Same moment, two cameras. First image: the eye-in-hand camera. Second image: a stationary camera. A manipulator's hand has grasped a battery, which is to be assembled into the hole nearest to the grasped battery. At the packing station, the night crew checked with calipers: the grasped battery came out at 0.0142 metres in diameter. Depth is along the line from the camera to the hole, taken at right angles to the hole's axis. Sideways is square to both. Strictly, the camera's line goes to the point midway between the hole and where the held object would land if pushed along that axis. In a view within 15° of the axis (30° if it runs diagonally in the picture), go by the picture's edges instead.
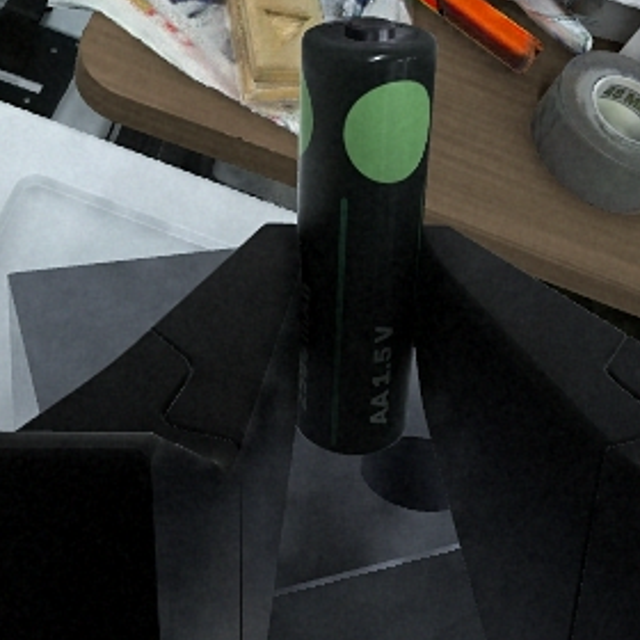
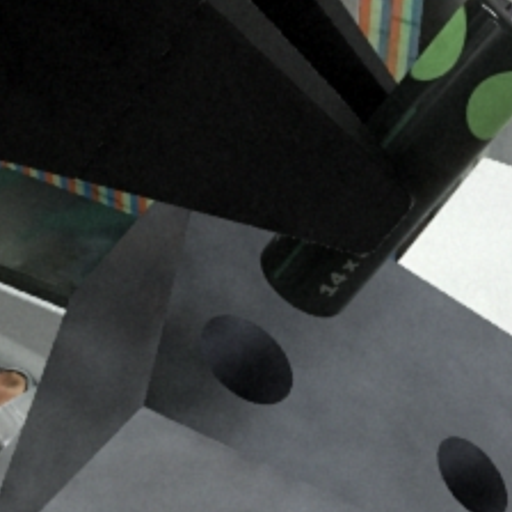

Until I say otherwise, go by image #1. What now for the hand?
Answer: Tilt the battery's back end 4.3° further from the camera, pivoting on its leading end. Move the battery 9 mm to the right and 3 mm further from the camera. Then push it straight in.
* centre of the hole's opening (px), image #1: (418, 471)
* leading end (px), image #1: (349, 420)
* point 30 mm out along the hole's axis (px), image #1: (443, 259)
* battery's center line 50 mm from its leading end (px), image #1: (369, 28)
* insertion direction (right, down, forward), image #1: [-0.05, 0.95, 0.30]
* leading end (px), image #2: (300, 283)
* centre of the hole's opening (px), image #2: (247, 358)
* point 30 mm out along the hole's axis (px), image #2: (387, 220)
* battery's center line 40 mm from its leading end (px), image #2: (475, 76)
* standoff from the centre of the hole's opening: 8 mm
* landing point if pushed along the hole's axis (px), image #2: (265, 318)
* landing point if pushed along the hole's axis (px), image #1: (344, 477)
